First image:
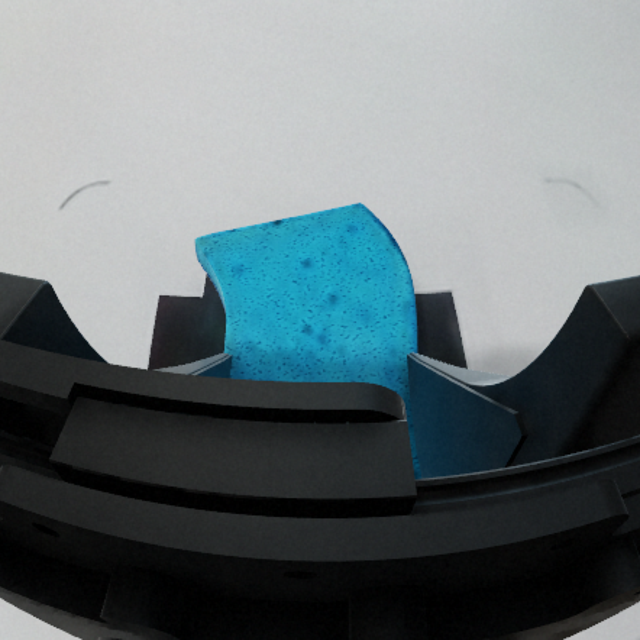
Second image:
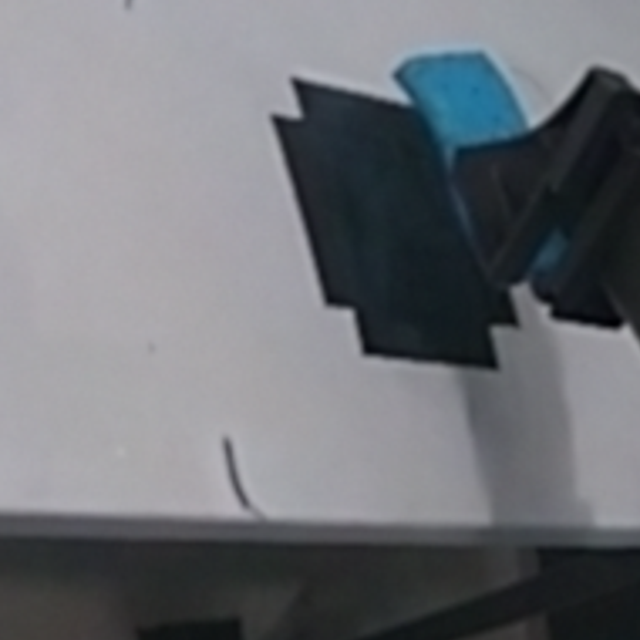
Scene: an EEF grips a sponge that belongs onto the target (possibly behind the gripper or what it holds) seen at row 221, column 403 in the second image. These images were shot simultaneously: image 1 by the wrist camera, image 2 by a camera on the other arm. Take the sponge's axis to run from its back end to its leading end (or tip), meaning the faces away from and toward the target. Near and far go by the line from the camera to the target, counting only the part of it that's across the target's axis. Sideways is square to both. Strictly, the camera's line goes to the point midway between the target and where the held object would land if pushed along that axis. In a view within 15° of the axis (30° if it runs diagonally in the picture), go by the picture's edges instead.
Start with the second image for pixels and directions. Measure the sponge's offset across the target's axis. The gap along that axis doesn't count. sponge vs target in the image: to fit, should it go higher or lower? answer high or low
high
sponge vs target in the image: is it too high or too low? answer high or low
low
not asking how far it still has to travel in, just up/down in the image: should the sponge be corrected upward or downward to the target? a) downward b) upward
b
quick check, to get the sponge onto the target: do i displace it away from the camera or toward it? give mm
away from the camera, 6.0 mm
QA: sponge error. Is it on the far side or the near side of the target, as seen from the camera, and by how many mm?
Near side, 6.0 mm
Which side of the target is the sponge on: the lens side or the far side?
the lens side
